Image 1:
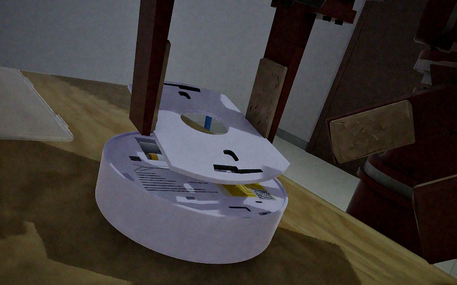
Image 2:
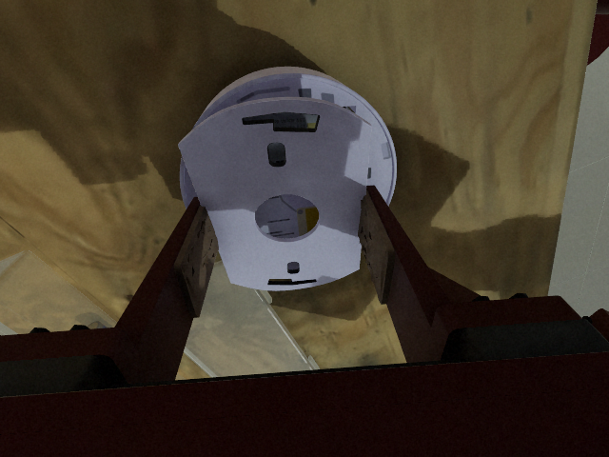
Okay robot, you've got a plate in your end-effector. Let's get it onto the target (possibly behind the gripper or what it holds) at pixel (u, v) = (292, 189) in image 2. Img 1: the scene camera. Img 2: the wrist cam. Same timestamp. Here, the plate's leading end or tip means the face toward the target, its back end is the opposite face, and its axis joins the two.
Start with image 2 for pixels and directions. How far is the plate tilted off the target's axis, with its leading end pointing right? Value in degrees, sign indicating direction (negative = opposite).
5

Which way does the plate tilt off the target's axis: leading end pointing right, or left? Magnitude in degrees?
Right, 5°

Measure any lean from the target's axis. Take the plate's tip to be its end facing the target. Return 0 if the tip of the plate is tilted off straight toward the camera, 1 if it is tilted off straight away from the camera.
0

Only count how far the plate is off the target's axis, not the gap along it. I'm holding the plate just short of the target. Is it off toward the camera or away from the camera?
It's off toward the camera.

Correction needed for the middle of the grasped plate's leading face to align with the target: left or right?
Right

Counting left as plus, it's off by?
4.7 mm
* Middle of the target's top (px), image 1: (199, 169)
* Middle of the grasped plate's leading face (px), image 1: (203, 125)
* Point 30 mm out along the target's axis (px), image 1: (216, 115)
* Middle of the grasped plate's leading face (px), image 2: (286, 216)
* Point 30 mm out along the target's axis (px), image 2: (300, 226)
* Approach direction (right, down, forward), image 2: [-0.13, -0.57, 0.81]
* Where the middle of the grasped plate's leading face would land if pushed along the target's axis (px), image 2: (281, 189)
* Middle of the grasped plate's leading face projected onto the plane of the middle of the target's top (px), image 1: (190, 167)

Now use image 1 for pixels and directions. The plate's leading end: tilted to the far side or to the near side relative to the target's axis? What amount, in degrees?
Far side, 11°

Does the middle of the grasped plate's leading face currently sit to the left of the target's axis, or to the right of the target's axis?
Left
